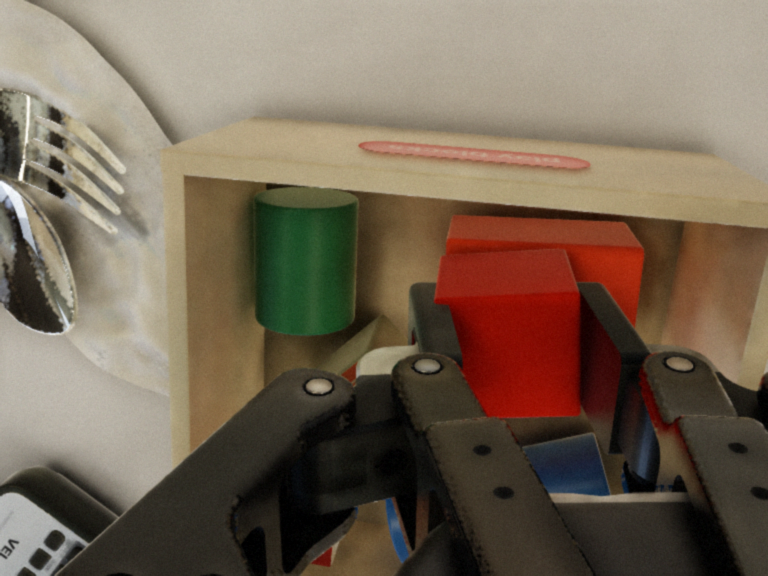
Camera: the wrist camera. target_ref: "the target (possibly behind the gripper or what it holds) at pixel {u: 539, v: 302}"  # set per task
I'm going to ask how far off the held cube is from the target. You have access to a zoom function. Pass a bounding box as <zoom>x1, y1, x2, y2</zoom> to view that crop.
<zoom>230, 0, 690, 460</zoom>
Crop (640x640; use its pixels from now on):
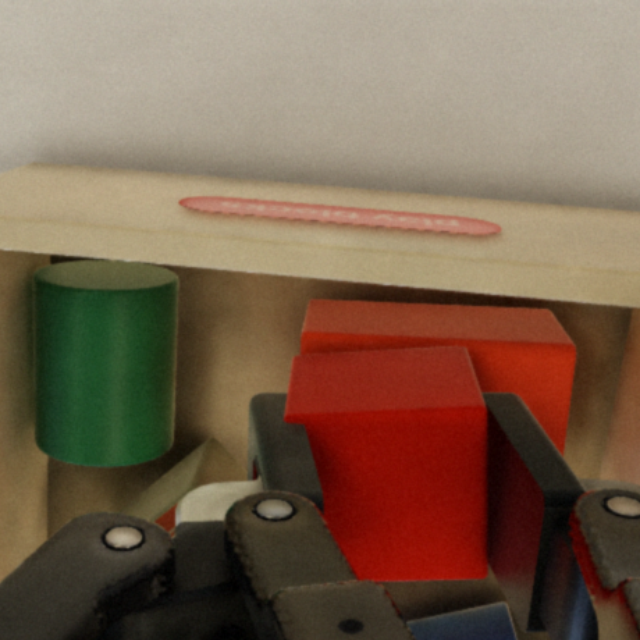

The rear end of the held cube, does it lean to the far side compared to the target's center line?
Yes

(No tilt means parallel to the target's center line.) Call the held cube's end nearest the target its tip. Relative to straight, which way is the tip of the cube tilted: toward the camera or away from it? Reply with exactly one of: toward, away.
toward

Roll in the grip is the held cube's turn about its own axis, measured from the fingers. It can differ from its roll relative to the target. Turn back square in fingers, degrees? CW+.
+6°

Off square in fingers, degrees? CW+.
-6°

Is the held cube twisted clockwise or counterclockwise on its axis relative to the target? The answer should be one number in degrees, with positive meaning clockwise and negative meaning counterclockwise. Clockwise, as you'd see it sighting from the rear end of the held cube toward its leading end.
-6

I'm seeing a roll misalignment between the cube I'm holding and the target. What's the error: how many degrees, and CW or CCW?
6° CCW

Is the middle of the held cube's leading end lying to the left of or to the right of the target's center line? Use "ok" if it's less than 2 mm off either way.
Left

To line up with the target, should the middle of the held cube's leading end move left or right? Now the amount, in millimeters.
9 mm right
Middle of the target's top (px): [430, 421]
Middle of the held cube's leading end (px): [381, 426]
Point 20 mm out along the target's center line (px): [437, 462]
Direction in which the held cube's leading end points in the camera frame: [0.12, -0.37, 0.92]
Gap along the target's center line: 2 mm
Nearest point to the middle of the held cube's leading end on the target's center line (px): [431, 424]
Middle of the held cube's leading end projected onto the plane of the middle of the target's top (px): [381, 423]
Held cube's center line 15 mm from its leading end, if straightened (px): [382, 457]
